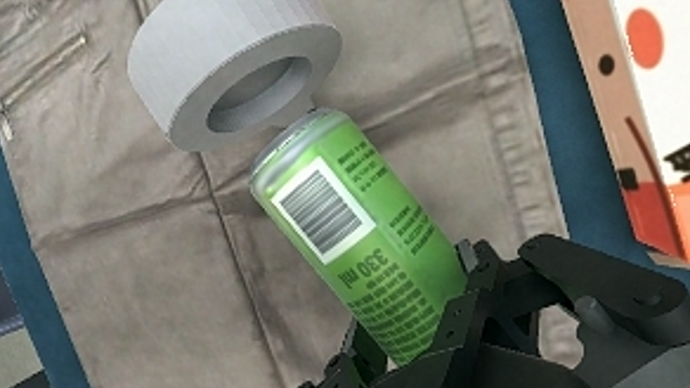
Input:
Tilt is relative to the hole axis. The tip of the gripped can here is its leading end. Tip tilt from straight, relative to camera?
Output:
2.1° toward the camera.

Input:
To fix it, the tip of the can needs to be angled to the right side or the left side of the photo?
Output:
It needs to be angled to the right side.

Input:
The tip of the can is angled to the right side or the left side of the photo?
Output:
It is angled to the left side.

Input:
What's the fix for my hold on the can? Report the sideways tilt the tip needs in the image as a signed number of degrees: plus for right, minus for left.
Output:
6.7°
